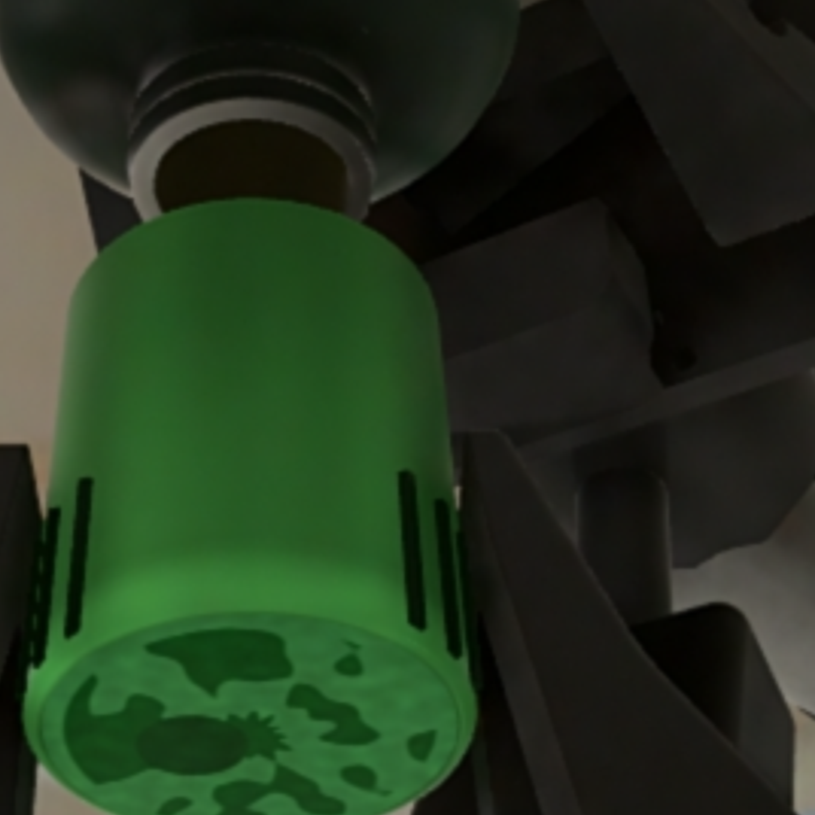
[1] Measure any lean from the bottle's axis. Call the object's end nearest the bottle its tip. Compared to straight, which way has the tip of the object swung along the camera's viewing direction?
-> Away from the camera
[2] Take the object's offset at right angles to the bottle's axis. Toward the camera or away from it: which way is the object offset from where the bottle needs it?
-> Away
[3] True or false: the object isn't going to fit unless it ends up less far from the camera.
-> True
